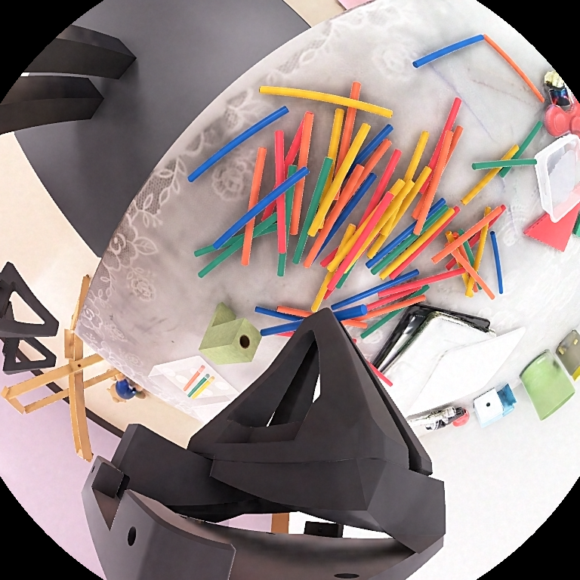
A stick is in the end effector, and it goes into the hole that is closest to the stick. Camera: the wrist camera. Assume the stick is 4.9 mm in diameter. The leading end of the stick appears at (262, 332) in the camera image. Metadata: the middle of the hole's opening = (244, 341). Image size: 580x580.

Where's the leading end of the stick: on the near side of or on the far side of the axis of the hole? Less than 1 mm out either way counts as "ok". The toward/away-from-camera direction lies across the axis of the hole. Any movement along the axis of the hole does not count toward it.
Far side

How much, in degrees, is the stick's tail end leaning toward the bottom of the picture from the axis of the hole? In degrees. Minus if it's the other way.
+1

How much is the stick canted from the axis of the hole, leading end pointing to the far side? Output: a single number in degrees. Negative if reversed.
+12

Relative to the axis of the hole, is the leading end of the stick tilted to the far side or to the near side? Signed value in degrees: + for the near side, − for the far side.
-12
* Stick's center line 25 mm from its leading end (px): (287, 327)
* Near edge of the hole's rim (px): (240, 342)
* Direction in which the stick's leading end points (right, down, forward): [-0.64, 0.26, 0.72]
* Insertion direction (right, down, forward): [-0.78, 0.27, 0.57]
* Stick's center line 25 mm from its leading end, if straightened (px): (293, 325)
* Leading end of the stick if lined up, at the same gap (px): (248, 340)
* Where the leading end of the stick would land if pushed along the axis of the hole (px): (259, 333)
